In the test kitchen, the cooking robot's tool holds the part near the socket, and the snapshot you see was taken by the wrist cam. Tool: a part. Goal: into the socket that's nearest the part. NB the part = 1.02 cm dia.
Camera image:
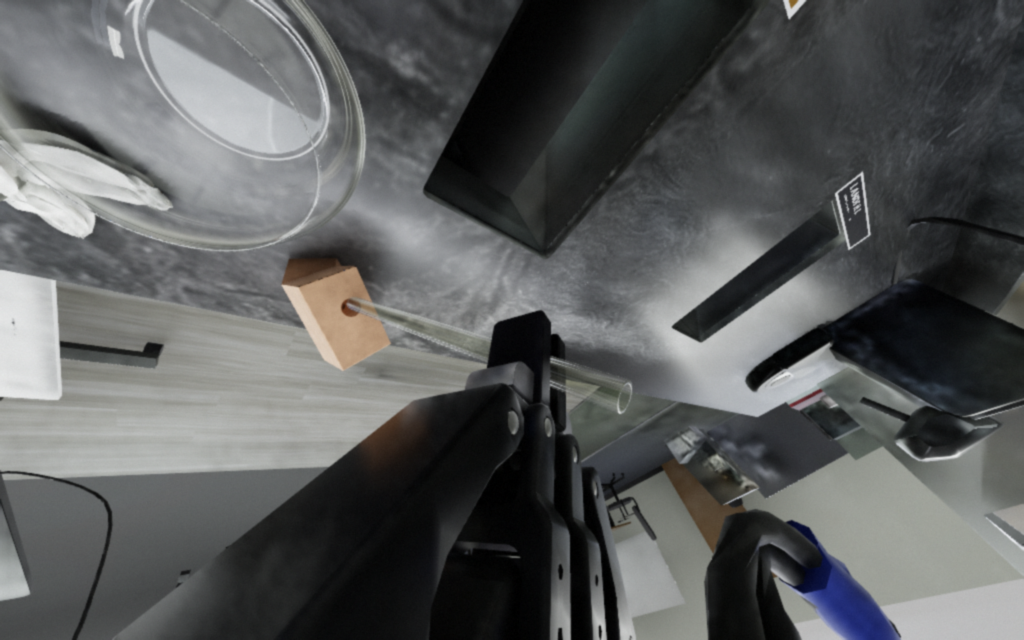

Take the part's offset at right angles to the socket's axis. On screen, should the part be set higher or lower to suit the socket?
lower

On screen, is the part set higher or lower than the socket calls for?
higher

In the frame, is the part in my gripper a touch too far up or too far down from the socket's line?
up

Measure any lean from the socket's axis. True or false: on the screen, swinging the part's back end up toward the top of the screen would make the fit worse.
False
